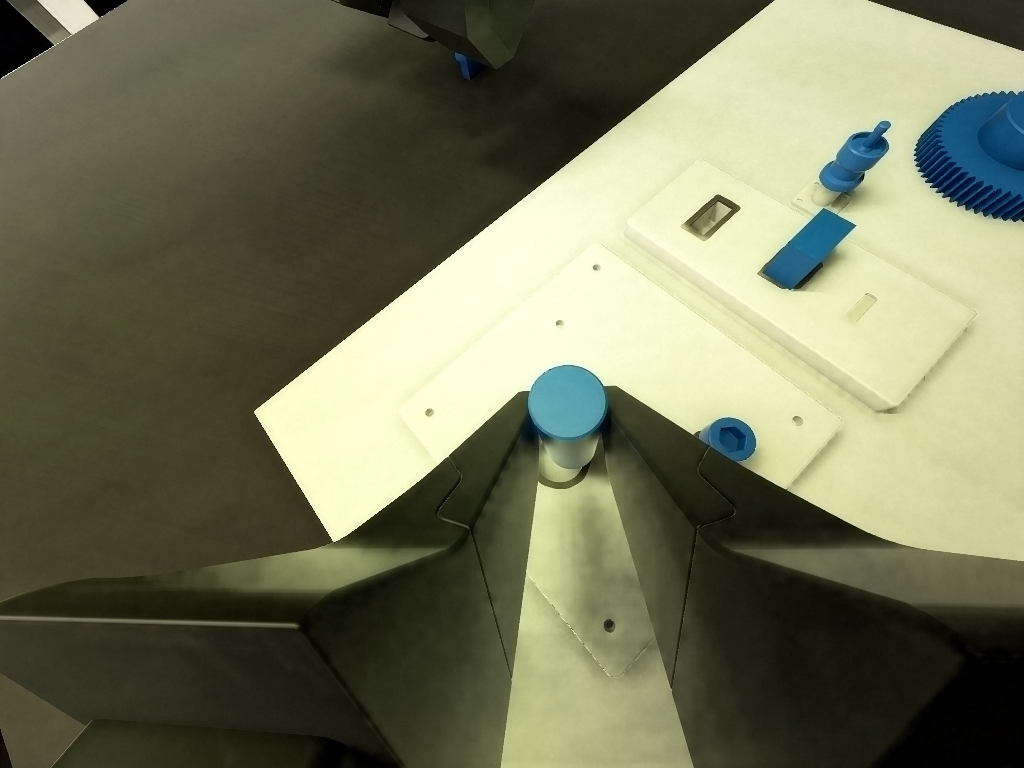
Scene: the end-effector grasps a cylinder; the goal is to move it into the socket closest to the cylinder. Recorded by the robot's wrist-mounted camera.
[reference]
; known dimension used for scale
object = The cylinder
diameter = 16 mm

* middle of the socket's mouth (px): (558, 456)
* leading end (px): (570, 444)
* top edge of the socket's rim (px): (557, 432)
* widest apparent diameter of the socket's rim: 51 px
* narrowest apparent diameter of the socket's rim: 49 px
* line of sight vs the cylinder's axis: 10°
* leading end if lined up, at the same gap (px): (559, 453)
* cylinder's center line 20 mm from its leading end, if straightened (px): (573, 431)
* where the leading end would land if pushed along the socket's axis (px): (569, 448)
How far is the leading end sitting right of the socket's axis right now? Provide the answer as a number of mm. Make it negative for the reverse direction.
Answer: 4.0
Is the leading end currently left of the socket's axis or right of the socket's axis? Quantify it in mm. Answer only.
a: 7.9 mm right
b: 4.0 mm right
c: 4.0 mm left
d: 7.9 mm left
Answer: b
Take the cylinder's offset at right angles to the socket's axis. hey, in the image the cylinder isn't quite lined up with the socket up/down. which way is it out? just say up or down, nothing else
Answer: up
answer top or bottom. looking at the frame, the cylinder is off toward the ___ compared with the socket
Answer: top
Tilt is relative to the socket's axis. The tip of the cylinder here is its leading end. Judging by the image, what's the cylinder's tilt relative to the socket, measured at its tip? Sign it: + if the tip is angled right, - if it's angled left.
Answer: 3°
